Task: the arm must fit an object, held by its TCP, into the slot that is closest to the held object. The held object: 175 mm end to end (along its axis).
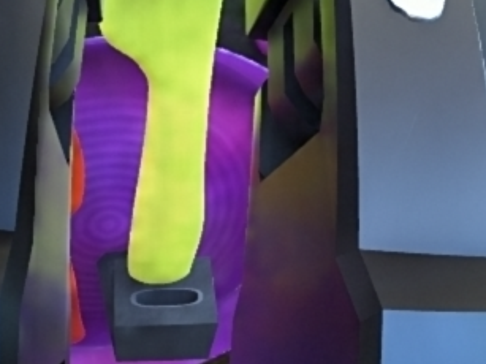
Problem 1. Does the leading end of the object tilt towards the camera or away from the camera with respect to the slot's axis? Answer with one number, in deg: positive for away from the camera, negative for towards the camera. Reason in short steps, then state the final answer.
If it were straight, the object would be seen about 30° from end-on
It's seen about 25° from end-on
Its back end leans 30 - 25 = 5° towards the camera, so its leading end points away from the camera
Final answer: 5
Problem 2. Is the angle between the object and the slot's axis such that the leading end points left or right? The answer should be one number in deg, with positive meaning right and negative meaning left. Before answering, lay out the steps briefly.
Leading end at (159, 280)
50 mm back along its center line: (167, 196)
If it were straight, that would be at (167, 182)
The difference has a component of 1.8 px right
At about 4.02 px/mm, that's 1.8 / 4.02 = 0.4 mm
Its back end leans asin(0.4 / 50) = 0° that way
Final answer: 0
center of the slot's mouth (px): (166, 297)
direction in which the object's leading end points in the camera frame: [-0.08, 0.72, 0.69]
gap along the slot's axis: 10.2 mm
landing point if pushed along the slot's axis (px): (157, 295)
